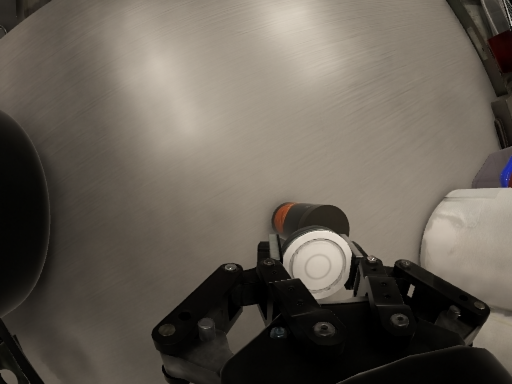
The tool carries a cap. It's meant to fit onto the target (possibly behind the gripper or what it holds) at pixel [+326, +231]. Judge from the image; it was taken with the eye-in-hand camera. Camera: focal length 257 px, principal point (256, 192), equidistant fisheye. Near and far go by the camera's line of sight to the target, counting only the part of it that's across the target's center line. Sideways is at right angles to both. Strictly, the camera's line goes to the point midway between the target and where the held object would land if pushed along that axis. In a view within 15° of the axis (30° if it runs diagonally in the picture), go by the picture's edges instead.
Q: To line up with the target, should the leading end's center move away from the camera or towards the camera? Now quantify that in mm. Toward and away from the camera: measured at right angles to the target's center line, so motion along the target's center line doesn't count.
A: Away, 20.6 mm
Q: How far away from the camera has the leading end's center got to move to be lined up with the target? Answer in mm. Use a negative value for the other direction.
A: 20.6
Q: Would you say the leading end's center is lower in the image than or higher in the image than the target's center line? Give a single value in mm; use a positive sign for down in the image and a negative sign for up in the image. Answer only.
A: 20.0
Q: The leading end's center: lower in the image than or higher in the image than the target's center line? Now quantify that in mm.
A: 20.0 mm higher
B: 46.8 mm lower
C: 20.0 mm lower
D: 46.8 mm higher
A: C
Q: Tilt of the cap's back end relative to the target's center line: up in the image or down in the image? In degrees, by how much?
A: Down, 9.4°
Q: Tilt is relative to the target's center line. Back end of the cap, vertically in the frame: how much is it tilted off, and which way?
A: 9.4°, down
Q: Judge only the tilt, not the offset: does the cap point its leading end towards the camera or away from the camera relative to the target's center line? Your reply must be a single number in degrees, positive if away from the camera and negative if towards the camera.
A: 7.5
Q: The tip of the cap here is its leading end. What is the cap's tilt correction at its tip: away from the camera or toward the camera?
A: The tip needs 7.5° toward the camera.
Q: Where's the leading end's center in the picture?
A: (312, 259)
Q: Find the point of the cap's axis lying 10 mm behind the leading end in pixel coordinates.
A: (316, 265)
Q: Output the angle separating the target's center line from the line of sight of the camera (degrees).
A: 28.3°
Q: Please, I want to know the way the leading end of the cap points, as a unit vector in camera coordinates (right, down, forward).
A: [-0.01, -0.09, 1.00]
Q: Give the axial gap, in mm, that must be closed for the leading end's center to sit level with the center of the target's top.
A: 35.8 mm
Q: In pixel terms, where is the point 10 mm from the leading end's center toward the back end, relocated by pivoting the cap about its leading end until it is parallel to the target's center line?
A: (320, 263)
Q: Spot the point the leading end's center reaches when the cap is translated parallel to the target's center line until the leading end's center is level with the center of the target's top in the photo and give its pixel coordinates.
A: (292, 247)
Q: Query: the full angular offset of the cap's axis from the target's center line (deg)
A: 12.0°
